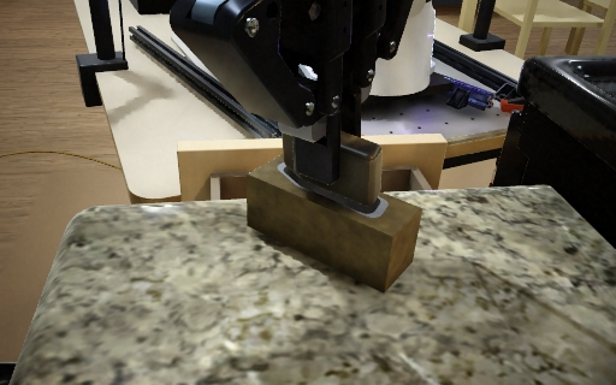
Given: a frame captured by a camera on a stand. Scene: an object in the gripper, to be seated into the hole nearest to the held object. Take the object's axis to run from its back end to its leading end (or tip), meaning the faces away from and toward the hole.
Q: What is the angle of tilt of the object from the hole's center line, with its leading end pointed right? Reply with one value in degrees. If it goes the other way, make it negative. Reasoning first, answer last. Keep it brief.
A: Leading end at (328, 182)
10 mm back along its center line: (327, 165)
If it were straight, that would be at (329, 164)
The difference has a component of 1.6 px left
At about 2.12 px/mm, that's 1.6 / 2.12 = 0.8 mm
Its back end leans asin(0.8 / 10) = 5° that way, so its leading end points right
Final answer: 5
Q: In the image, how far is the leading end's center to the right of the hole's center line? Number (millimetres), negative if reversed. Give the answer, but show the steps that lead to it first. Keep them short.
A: Leading end at (328, 182), hole at (327, 187)
Gap along the axis ≈ 3.0 mm
Pushed straight in, it lands at (327, 188)
Its miss has a component of 0.3 px right
Scale that way ≈ 2.06 px/mm
Offset = 0.3 / 2.06 = 0.1 mm
Final answer: 0.1
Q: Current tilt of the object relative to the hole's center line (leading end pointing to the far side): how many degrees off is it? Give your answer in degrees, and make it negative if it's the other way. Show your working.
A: Leading end at (328, 182)
10 mm back along its center line: (327, 165)
If it were straight, that would be at (329, 164)
The difference has a component of 1.0 px to the near side
At about 1.04 px/mm, that's 1.0 / 1.04 = 1.0 mm
Its back end leans asin(1.0 / 10) = 6° that way, so its leading end points to the far side
Final answer: 6
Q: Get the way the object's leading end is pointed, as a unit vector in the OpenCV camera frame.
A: [0.04, 0.79, 0.61]
